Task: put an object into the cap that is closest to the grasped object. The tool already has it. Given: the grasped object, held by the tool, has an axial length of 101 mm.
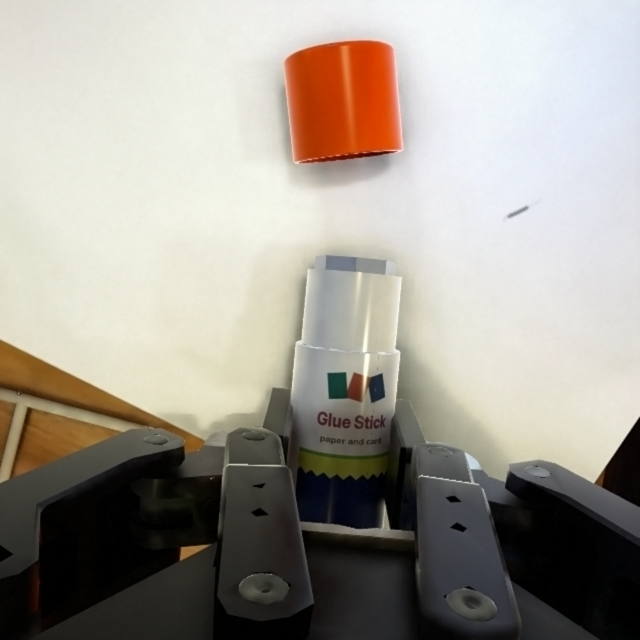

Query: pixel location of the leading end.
(355, 259)
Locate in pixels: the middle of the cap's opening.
(348, 157)
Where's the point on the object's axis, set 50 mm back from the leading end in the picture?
(338, 448)
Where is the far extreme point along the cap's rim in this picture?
(348, 159)
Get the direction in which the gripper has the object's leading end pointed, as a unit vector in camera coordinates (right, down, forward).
[0.09, -0.99, -0.05]
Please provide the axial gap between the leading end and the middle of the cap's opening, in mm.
26 mm
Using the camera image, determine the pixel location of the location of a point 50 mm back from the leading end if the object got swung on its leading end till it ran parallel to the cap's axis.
(373, 438)
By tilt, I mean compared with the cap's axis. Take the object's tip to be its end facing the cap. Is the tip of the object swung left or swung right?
It's swung right.
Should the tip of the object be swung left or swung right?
It should be swung left.
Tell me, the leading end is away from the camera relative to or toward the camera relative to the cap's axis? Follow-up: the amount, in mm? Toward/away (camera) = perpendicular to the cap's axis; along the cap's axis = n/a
Hard to tell from this view: somewhere between 11 mm toward and 11 mm away. I'd look again from closer, or from another side.
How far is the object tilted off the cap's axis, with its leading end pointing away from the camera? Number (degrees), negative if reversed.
10
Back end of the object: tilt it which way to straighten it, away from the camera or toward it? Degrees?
Away from the camera, 10°
